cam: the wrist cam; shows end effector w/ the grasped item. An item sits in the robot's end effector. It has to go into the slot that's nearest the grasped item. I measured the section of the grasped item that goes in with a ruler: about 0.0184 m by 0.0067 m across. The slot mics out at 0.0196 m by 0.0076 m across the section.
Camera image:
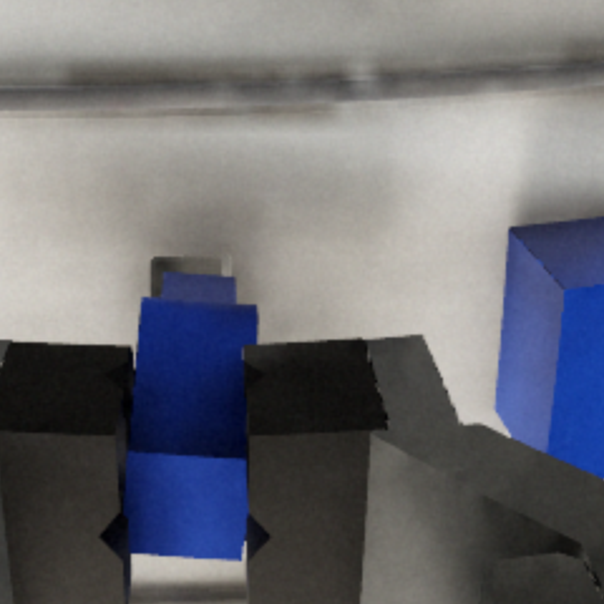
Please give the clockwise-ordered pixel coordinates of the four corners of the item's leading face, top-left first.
(163, 271), (236, 276), (219, 443), (150, 438)

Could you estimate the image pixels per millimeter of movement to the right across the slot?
10.3

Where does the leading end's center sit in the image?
(192, 360)

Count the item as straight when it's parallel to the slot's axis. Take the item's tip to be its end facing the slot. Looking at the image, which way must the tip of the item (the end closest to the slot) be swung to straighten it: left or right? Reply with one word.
left

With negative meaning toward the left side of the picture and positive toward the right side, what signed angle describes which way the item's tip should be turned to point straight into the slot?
-4°

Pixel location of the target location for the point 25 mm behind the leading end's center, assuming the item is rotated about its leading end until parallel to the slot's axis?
(208, 511)

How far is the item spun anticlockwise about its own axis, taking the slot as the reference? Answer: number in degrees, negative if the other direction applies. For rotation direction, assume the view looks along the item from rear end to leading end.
-5

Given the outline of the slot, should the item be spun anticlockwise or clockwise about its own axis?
anticlockwise

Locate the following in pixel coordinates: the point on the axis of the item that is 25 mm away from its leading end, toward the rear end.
(186, 507)

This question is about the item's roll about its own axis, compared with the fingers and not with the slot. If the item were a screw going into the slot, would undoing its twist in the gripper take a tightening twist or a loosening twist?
It would take a loosening twist of 5 degrees.

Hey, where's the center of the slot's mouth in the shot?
(191, 345)
